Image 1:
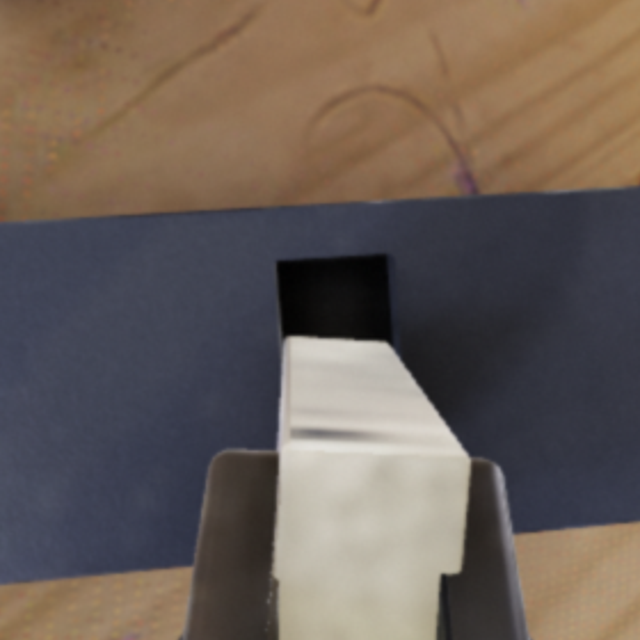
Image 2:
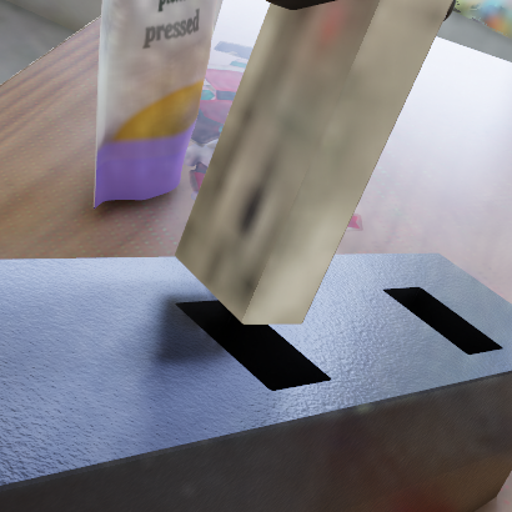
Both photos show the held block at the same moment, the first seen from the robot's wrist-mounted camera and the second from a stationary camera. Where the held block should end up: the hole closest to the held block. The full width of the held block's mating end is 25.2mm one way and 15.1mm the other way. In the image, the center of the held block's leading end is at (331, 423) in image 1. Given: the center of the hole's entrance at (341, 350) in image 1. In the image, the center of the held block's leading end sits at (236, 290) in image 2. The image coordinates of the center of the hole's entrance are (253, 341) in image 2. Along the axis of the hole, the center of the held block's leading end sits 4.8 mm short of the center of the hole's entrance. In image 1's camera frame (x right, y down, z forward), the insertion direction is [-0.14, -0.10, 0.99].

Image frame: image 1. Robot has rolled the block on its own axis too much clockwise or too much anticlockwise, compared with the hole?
clockwise
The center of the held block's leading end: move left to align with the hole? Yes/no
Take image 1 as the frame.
No
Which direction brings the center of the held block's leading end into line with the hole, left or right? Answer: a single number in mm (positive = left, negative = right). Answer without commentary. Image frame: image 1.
-1.7
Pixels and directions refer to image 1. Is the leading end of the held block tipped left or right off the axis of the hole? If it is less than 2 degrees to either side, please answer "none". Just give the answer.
none
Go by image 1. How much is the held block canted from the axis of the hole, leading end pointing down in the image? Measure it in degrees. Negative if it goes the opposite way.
-1
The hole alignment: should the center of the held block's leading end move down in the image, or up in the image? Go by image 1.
Up
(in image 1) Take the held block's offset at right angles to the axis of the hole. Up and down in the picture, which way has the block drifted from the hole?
Down
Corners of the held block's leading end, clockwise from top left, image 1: (285, 335), (389, 341), (376, 509), (273, 505)
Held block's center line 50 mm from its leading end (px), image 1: (351, 523)
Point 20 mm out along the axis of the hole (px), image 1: (346, 368)
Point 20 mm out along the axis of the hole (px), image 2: (296, 249)
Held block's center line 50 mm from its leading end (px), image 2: (340, 36)
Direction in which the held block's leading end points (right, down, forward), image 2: [-0.36, 0.82, 0.43]
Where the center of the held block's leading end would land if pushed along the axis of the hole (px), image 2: (227, 311)
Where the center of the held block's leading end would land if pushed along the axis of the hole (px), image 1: (330, 417)
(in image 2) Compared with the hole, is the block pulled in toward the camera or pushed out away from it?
Pushed out
